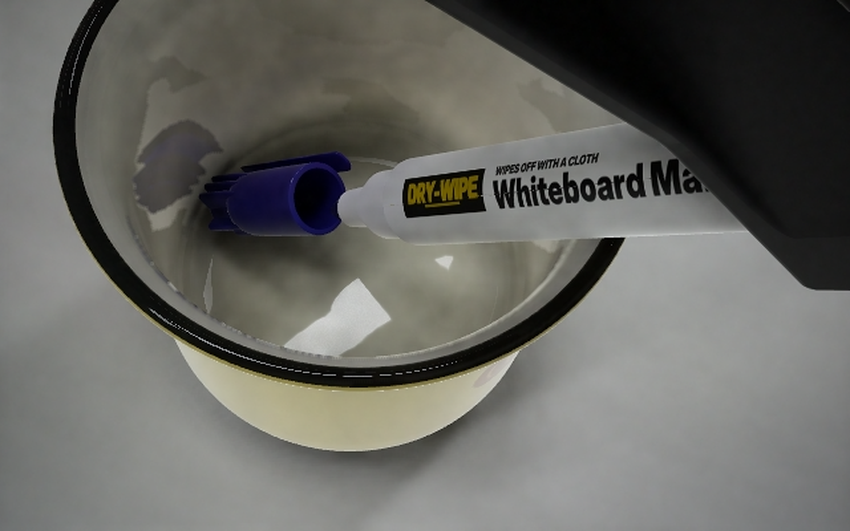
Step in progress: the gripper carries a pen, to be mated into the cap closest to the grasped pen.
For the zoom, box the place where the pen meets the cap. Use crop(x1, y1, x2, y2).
crop(220, 90, 460, 330)
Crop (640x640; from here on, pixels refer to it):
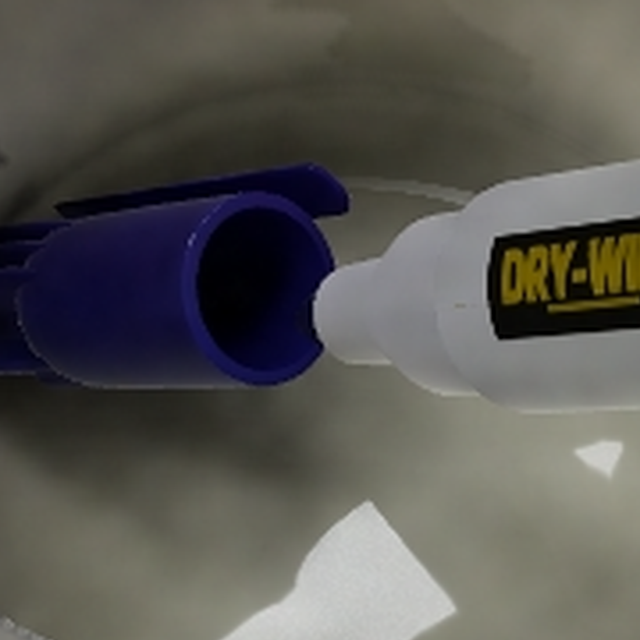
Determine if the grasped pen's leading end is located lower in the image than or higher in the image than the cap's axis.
Lower
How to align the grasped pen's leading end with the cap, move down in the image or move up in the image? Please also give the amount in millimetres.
Up, 2.6 mm
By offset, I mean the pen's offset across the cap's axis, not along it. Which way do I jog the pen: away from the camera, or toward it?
away
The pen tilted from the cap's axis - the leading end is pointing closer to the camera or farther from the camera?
Farther
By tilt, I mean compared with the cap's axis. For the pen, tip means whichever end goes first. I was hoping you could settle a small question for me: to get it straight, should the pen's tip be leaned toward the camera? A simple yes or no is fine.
Yes
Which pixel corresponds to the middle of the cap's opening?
x=264, y=289
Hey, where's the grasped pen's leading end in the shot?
x=302, y=320
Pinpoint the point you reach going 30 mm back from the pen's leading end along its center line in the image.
x=544, y=295
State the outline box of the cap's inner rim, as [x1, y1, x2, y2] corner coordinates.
[196, 207, 329, 371]
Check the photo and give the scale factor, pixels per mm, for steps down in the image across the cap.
12.5
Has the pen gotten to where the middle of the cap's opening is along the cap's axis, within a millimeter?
No
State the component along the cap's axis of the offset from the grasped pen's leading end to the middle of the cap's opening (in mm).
11.5 mm
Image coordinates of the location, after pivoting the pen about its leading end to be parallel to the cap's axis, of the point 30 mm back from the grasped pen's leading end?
x=586, y=301
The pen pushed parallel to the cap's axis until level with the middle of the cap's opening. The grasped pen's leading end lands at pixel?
x=211, y=326
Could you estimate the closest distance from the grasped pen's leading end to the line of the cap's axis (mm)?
6.1 mm
